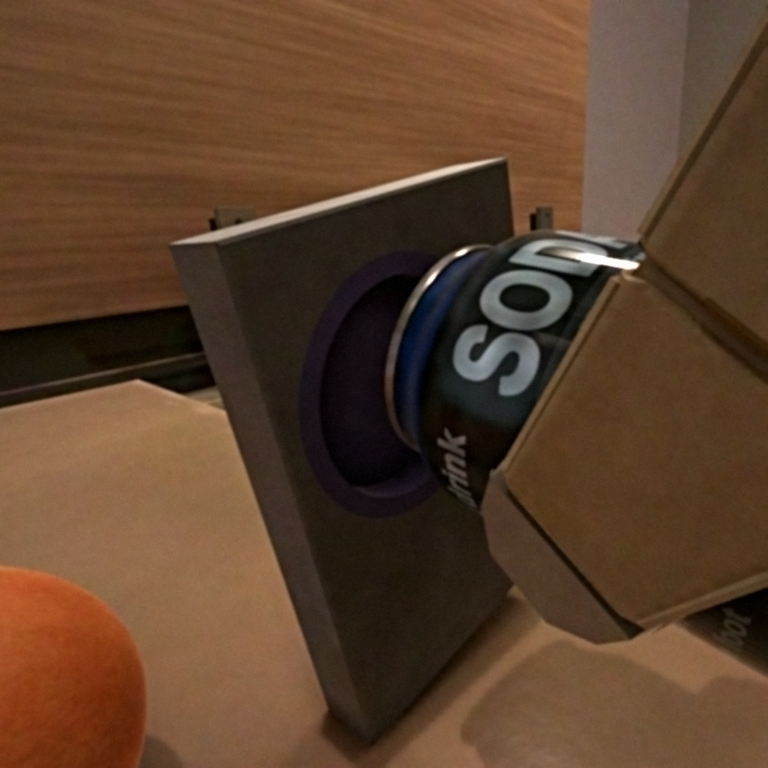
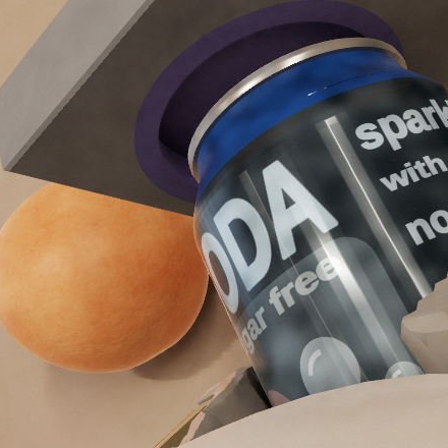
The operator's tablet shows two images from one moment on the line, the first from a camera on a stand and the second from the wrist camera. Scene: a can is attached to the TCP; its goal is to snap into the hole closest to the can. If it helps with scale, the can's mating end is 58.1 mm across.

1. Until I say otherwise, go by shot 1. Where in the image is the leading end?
[459, 352]

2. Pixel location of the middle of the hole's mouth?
[408, 387]

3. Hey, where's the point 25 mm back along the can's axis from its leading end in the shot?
[545, 382]

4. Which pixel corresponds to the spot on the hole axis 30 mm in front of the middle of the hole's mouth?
[504, 408]

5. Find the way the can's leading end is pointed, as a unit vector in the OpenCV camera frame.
[-0.69, -0.31, 0.66]

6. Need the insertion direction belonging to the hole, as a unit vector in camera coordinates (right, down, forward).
[-0.70, -0.15, 0.70]

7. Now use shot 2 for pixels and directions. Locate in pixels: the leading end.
[298, 119]

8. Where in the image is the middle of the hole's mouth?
[276, 117]

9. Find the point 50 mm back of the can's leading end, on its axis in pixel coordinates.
[400, 308]

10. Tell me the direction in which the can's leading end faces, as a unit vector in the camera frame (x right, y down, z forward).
[-0.44, -0.85, 0.30]

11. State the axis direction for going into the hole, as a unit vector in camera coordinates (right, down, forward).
[-0.39, -0.81, 0.45]

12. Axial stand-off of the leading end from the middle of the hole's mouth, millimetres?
11.7 mm

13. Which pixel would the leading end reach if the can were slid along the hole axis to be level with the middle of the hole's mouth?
[280, 83]

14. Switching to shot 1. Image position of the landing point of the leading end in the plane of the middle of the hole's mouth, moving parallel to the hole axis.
[425, 348]

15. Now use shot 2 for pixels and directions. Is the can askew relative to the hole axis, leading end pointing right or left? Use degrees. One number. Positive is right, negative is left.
-2

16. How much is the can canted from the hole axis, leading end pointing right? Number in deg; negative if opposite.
-2

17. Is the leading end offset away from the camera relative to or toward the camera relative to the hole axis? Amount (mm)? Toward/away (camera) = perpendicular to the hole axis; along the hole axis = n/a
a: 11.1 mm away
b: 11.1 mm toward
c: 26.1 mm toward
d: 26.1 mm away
b

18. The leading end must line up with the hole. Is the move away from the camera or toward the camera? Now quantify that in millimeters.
Away, 11.1 mm

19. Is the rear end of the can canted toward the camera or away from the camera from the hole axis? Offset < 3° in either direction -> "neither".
Away

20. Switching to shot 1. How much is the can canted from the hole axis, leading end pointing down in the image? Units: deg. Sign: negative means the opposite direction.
-9

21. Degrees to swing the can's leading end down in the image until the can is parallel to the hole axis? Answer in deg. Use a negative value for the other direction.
+9

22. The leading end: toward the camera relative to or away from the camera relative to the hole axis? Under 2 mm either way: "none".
Away
